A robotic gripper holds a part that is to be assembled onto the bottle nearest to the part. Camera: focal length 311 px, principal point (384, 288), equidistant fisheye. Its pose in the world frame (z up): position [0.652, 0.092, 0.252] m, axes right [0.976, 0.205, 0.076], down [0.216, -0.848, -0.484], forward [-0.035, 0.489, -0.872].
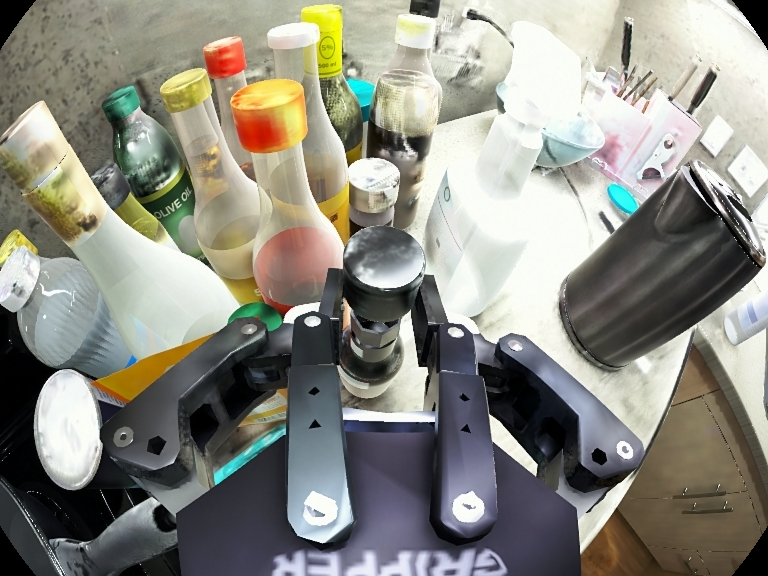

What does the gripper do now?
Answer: Swing the part's top 3.2 deg towards the camera, pivoting on its lower end. Then guide it straight on.
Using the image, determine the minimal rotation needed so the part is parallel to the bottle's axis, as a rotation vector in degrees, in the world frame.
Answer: [3, 0, 0]
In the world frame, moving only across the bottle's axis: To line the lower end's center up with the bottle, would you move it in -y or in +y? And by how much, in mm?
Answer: 1 mm +y
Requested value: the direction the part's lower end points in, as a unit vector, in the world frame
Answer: [0.01, -0.06, -1.00]
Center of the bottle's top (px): (377, 309)
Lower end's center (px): (380, 288)
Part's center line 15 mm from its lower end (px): (382, 269)
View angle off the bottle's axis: 25.2 deg
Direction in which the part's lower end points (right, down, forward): [-0.08, 0.53, 0.84]
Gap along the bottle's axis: 24 mm
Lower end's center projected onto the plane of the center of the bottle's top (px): (377, 311)
